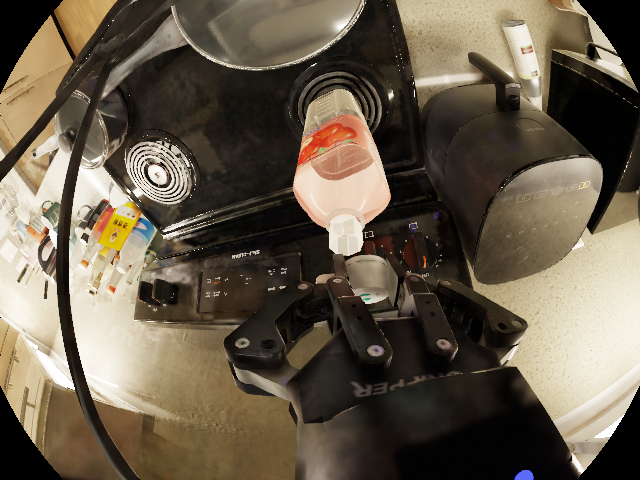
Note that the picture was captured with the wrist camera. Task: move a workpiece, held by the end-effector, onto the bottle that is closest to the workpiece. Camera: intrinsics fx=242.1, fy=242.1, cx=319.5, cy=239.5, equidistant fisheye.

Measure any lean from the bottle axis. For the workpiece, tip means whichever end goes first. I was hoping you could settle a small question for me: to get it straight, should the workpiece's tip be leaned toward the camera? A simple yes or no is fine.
No
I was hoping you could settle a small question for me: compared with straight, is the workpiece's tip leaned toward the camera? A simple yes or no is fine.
Yes
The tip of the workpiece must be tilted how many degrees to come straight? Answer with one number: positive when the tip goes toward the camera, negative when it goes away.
-6°
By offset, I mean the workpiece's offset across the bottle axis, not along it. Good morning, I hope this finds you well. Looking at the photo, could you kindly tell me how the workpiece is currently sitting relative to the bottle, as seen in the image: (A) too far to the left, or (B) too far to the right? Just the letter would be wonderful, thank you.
B
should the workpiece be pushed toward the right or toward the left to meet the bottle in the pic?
toward the left
